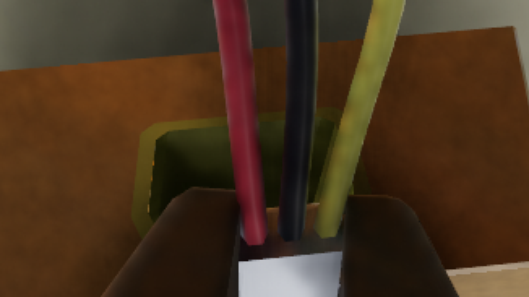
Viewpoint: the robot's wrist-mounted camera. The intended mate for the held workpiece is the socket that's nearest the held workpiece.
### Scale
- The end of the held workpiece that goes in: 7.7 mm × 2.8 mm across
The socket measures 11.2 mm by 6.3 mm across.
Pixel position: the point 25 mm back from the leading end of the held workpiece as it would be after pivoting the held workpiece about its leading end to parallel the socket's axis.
x=336, y=92
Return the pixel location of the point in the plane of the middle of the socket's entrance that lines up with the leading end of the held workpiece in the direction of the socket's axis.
x=285, y=283
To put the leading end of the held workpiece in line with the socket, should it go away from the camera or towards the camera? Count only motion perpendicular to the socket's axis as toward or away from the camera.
away
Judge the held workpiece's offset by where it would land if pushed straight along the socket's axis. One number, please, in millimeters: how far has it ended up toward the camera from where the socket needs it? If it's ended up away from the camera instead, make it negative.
+5 mm
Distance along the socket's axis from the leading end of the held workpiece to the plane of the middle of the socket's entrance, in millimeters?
0 mm
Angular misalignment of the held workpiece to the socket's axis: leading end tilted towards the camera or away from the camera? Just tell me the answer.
towards
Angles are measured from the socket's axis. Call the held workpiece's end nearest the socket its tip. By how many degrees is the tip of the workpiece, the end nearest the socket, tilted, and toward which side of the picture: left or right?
4° to the right
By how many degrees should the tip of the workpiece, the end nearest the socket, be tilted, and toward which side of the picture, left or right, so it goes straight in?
4° to the left
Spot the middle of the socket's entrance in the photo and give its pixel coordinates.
x=248, y=178
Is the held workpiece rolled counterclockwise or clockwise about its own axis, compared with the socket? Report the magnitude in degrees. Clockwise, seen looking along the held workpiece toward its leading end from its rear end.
clockwise, 1°
